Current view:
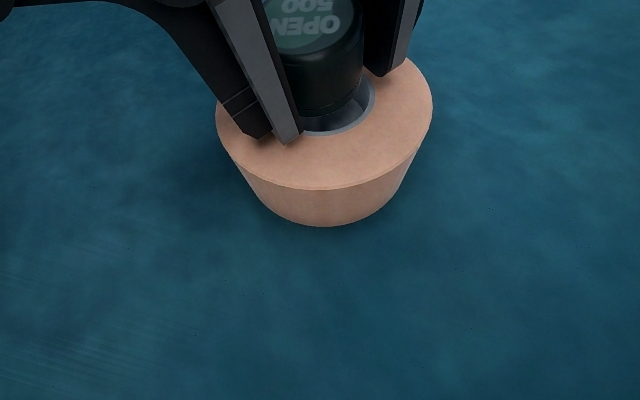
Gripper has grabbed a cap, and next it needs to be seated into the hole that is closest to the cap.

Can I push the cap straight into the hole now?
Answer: Not yet. Tilt the cap's upper end 4° right and 8° farther from the camera, pivoting on its leading end. Move the cap 2 mm right and 3 mm closer to the camera. Then guide it straight in.

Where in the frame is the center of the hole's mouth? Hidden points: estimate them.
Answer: (321, 94)

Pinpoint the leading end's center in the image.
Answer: (314, 78)

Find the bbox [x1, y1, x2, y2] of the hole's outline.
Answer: [273, 63, 369, 131]

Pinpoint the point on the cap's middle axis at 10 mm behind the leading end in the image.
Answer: (309, 50)

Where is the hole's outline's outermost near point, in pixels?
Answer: (324, 131)

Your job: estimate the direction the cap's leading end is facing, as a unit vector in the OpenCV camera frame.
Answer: [0.11, 0.31, 0.95]

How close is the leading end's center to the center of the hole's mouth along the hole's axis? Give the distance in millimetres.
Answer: 3 mm

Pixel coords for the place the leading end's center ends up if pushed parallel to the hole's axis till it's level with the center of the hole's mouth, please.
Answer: (314, 88)

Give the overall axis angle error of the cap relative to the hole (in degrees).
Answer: 8
